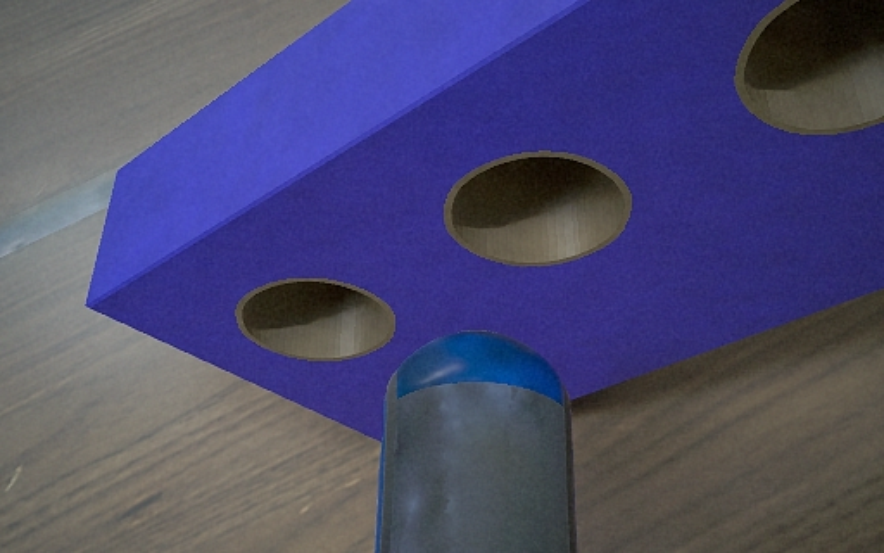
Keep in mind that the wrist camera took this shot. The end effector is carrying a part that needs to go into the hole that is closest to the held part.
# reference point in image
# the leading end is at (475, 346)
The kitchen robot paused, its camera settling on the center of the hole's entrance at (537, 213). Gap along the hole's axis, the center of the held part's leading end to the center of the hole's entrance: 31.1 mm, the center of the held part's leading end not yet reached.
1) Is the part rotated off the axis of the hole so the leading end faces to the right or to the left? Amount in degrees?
Right, 0.6°
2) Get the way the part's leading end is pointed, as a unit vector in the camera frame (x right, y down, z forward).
[0.02, -0.83, 0.55]
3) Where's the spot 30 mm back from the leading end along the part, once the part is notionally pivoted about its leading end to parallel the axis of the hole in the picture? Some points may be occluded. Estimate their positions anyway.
(477, 500)
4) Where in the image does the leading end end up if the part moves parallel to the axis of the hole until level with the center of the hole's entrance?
(474, 213)
